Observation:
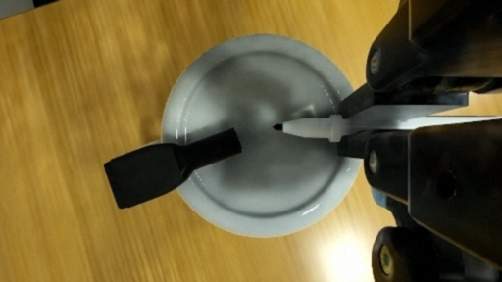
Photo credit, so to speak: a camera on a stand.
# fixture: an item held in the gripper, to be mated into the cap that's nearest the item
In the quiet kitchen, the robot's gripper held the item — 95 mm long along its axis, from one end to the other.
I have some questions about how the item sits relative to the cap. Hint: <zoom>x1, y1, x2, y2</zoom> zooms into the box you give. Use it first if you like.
<zoom>230, 40, 380, 190</zoom>
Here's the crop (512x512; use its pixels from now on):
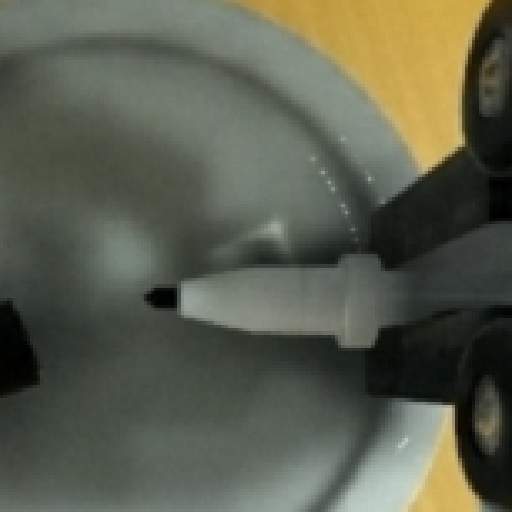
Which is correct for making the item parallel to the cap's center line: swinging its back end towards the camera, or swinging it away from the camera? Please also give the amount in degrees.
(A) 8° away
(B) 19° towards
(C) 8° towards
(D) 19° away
A
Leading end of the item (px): [142, 297]
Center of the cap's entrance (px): [27, 340]
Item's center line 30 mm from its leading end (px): [427, 302]
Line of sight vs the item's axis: 88°
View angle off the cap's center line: 88°
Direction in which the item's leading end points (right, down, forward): [-0.99, -0.02, 0.11]
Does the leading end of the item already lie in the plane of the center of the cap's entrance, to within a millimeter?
No
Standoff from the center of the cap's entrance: 13.1 mm
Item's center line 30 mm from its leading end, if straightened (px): [399, 201]
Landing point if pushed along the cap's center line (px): [29, 339]
